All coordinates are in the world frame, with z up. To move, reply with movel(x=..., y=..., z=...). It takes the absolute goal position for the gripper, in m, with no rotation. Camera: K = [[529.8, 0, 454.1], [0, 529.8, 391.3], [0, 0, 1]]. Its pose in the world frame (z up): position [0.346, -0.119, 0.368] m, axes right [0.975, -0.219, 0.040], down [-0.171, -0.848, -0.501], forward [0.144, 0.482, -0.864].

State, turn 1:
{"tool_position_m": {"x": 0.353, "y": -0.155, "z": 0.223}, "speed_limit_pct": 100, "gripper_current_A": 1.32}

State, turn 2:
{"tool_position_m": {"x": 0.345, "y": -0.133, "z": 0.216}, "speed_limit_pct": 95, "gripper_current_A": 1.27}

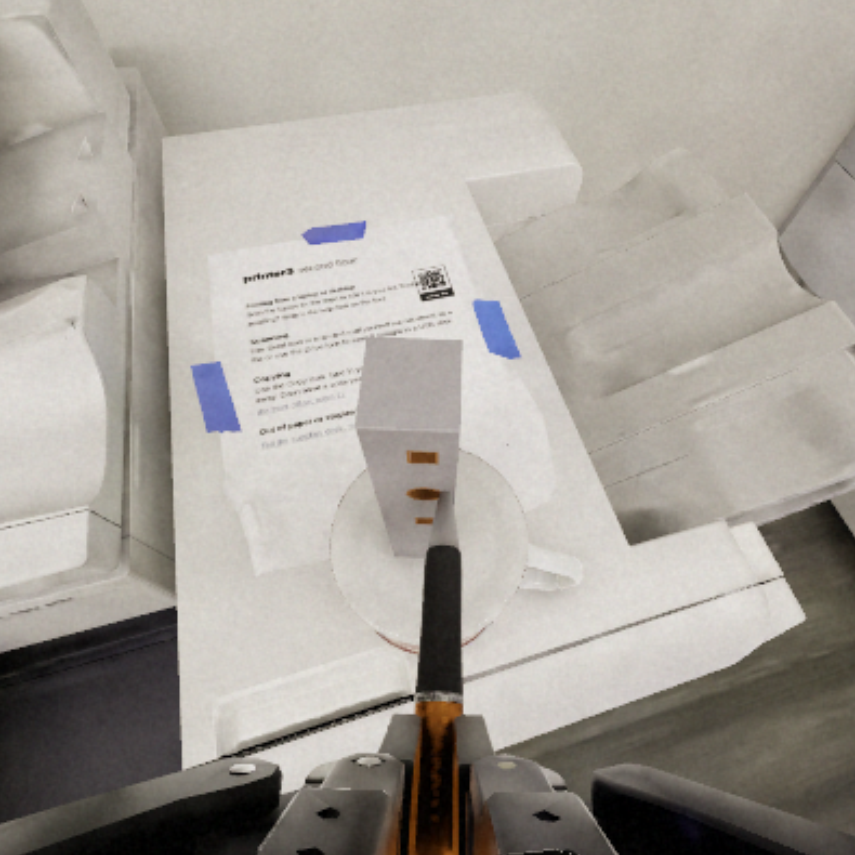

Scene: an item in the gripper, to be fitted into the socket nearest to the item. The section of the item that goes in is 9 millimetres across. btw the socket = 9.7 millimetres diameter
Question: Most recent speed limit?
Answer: 95%
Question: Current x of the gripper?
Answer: 0.345
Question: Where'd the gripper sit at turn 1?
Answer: {"x": 0.353, "y": -0.155, "z": 0.223}
